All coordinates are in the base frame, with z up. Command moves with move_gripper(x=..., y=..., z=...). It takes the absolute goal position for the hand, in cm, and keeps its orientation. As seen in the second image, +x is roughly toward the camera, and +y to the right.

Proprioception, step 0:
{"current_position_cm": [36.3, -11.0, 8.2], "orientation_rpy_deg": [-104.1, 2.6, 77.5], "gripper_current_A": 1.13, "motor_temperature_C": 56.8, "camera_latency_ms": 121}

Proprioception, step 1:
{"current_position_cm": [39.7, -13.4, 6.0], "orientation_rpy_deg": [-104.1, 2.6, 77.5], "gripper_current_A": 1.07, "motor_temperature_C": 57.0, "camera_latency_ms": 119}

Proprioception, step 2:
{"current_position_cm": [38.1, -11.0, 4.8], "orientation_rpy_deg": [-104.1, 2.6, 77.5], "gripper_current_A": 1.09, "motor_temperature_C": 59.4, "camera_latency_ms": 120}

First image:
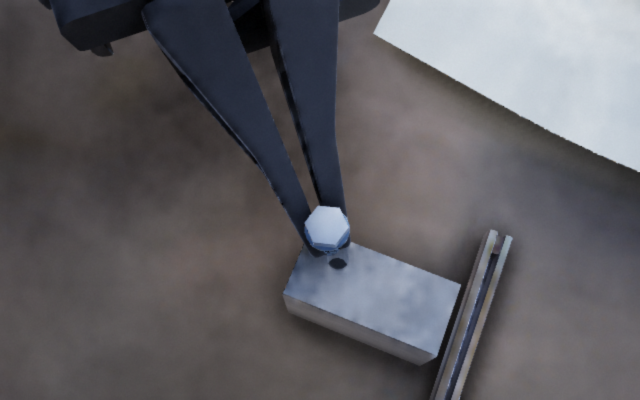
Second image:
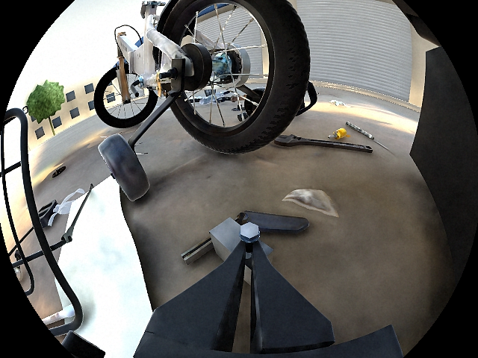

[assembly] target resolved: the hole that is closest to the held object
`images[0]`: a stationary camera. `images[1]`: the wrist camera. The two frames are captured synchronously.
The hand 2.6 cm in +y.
move_gripper(x=38.1, y=-8.4, z=4.8)

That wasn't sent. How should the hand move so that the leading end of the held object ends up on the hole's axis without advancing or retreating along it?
move_gripper(x=37.9, y=-11.2, z=4.8)
